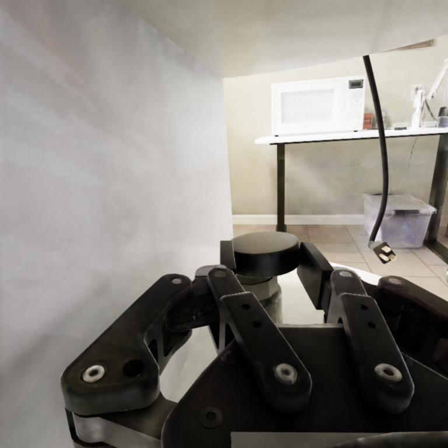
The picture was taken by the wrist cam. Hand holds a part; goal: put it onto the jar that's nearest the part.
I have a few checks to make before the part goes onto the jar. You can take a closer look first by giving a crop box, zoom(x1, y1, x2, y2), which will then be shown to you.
zoom(190, 170, 350, 330)
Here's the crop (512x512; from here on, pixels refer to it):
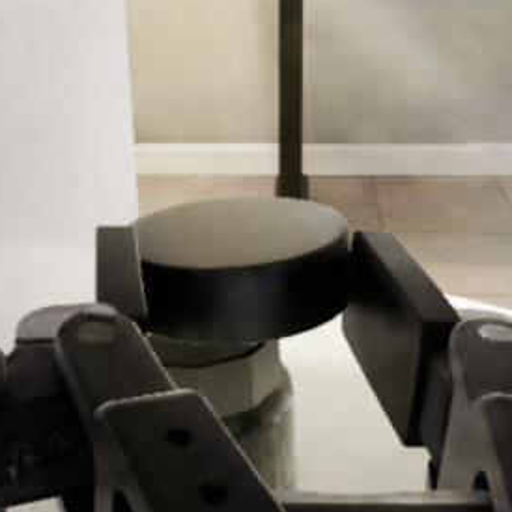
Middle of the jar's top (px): [182, 319]
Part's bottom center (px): [234, 297]
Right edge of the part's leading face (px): [351, 288]
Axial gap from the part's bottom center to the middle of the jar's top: 4.5 mm
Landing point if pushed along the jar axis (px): [235, 318]
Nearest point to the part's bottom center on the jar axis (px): [181, 298]
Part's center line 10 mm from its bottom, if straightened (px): [233, 250]
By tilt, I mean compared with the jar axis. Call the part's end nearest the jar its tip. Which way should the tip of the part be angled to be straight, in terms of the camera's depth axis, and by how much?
Away from the camera, 4°
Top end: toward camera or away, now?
away
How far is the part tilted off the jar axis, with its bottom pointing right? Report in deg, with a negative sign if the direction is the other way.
3
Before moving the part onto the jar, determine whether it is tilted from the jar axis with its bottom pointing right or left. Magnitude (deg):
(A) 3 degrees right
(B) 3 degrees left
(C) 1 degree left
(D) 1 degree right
A
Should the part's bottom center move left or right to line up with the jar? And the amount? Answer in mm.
Left, 10.3 mm
